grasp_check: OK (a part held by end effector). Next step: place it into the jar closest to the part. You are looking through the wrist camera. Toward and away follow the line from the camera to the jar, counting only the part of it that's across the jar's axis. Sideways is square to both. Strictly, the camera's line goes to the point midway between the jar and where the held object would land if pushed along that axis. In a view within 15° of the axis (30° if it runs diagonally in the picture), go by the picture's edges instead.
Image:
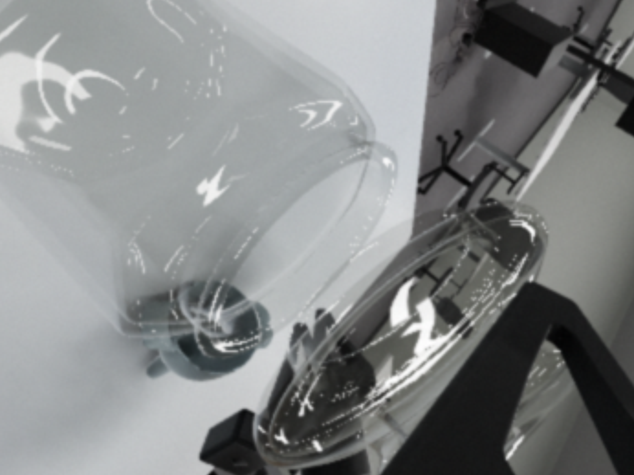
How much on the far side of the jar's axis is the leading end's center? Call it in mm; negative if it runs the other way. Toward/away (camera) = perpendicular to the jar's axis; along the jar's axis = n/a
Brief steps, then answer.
Leading end at (391, 289), jar at (318, 248)
Gap along the axis ≈ 36.5 mm
Pushed straight in, it lands at (310, 220)
Its miss has a component of 24.6 px nearer to the camera
Scale that way ≈ 1.01 px/mm
Offset = 24.6 / 1.01 = 24.4 mm
Answer: -24.4

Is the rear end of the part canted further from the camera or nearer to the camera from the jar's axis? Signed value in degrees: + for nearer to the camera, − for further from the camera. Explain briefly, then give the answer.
If it were straight, the part would be seen about 81° from end-on
It's seen about 68° from end-on
Its rear end leans 81 - 68 = 13° nearer to the camera, so its leading end points further from the camera
Answer: 13

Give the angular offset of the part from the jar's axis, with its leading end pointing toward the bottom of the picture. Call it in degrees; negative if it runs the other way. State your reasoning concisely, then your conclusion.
Leading end at (391, 289)
50 mm back along its center line: (502, 439)
If it were straight, that would be at (526, 402)
The difference has a component of 43.5 px toward the bottom of the picture
At about 4.01 px/mm, that's 43.5 / 4.01 = 10.8 mm
Its rear end leans asin(10.8 / 50) = 12° that way, so its leading end points toward the top of the picture
Answer: -12

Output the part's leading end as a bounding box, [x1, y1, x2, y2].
[285, 205, 474, 368]

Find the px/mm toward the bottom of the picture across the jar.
2.7

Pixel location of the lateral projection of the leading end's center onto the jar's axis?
(389, 309)
